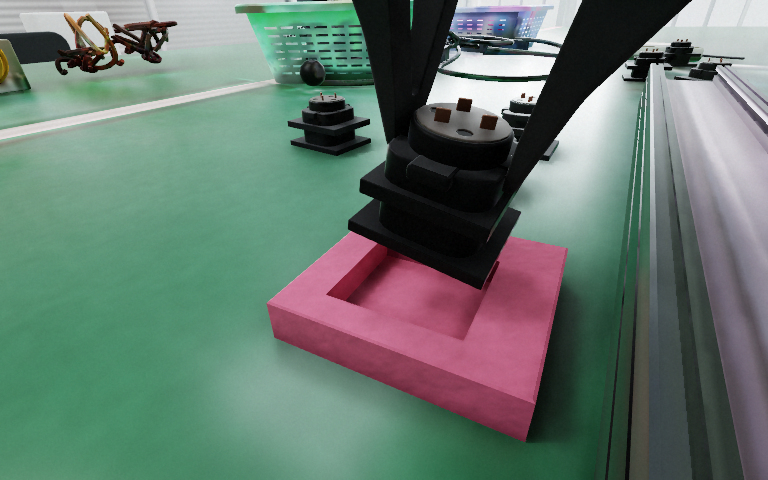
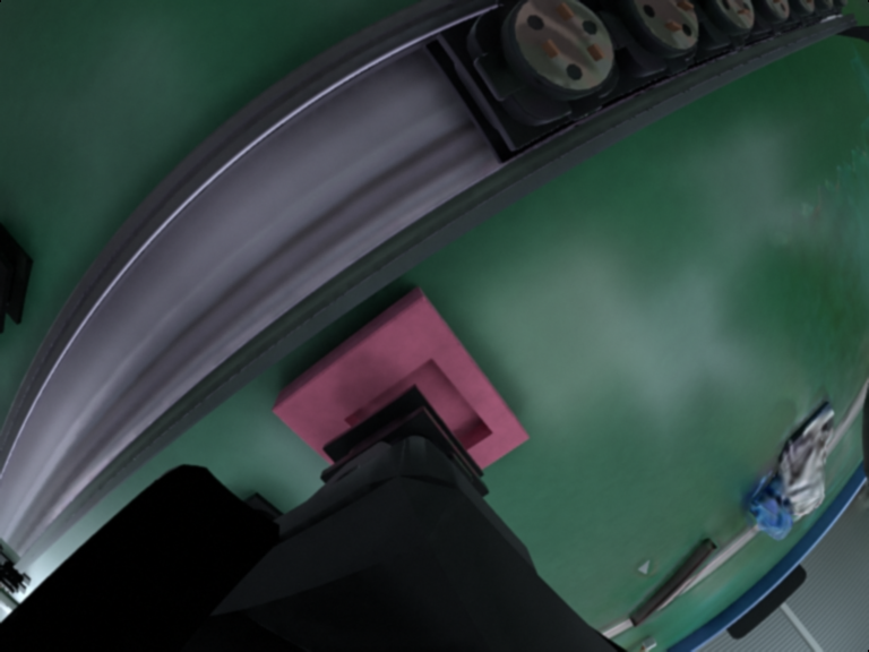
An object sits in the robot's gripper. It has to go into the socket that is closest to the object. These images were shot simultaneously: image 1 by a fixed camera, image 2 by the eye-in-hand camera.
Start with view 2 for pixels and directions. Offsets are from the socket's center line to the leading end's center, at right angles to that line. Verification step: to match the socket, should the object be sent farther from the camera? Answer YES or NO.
NO
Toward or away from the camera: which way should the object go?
Toward the camera
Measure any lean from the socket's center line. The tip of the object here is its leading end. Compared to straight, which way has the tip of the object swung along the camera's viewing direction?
Away from the camera
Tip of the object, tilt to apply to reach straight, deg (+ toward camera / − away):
11.2°
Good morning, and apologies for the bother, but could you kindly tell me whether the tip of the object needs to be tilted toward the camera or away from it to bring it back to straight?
Toward
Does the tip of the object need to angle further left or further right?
Further left
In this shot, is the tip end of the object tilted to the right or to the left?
It's tilted to the right.
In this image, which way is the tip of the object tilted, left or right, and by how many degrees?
Right, 1.9 degrees
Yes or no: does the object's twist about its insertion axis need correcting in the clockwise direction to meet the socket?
No
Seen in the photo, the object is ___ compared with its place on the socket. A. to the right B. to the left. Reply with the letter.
B
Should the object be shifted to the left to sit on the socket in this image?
No
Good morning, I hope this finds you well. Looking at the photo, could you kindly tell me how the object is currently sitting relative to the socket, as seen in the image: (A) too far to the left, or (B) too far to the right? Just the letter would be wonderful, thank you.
A
